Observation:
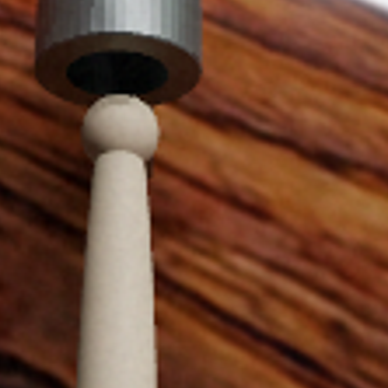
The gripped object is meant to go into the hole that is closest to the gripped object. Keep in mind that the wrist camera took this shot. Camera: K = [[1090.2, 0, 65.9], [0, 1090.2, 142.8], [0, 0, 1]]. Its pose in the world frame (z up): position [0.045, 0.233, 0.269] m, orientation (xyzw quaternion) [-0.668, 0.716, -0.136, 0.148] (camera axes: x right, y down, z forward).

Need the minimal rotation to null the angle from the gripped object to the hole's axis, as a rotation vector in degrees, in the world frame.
[0, -5, 0]

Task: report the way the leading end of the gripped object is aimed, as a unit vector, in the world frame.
[0.99, -0.10, -0.09]

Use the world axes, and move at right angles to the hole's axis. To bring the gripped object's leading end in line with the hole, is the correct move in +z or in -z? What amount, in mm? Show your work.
Move right ≈ -0.7 mm, along [-0.10, -1.00, 0.01]
Move away from the camera ≈ -2.5 mm, along [0.00, -0.01, -1.00]
z: -0.7 × 0.01 + -2.5 × -1.0 = 2.5 mm
Answer: +z, 2.5 mm

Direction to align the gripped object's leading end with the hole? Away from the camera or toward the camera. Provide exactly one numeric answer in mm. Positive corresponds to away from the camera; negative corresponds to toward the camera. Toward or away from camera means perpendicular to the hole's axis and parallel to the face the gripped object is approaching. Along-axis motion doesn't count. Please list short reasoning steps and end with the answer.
Leading end at x=120, y=99, hole at x=117, y=74
Gap along the axis ≈ 4.7 mm
Pushed straight in, it lands at x=120, y=80
Its miss has a component of 5.3 px away from the camera
Scale that way ≈ 2.11 px/mm
Offset = 5.3 / 2.11 = 2.5 mm
Answer: -2.5

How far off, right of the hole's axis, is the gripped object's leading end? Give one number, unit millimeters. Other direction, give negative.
0.7
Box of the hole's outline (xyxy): [66, 50, 168, 97]
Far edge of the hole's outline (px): x=117, y=97
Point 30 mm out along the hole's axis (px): x=114, y=208
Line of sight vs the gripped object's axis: 60°
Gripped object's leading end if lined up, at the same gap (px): x=117, y=94
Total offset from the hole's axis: 2.6 mm
